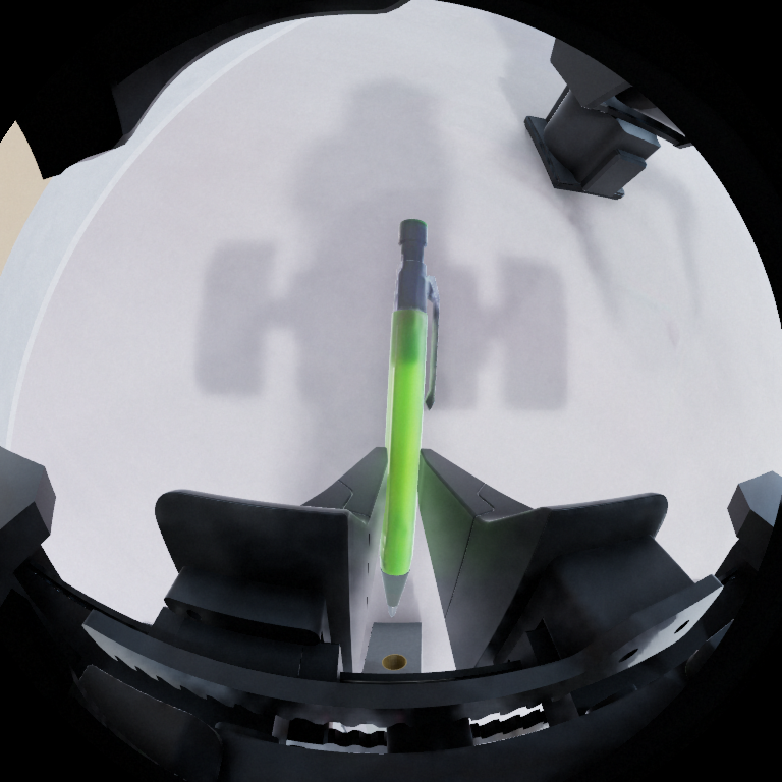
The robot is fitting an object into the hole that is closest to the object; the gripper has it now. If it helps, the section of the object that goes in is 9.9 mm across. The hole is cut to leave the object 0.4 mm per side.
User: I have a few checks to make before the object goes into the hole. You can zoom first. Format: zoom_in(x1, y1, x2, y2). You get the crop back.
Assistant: zoom_in(280, 510, 480, 710)
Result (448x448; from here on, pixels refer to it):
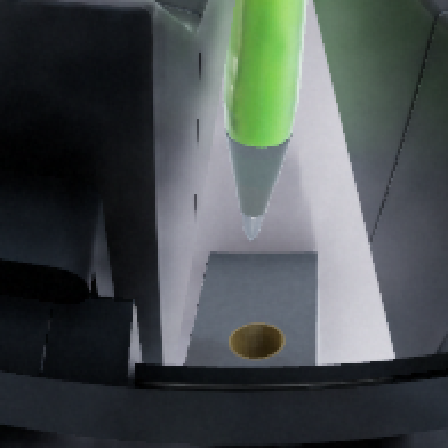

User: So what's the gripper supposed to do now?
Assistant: Swing the object's back end 6° to the left and 2° further from the camera, pivoting on its leading end. Shift the object 0.6 mm to the left and 2.6 mm further from the camera. Then push it straight in.
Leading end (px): (250, 241)
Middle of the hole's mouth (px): (256, 340)
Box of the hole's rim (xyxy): [230, 324, 282, 358]
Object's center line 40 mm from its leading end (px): (263, 60)
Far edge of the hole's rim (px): (255, 324)
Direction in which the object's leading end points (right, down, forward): [-0.05, 1.00, 0.01]
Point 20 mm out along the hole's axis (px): (250, 277)
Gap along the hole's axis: 31.9 mm
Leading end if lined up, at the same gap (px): (246, 233)
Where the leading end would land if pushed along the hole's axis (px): (260, 348)
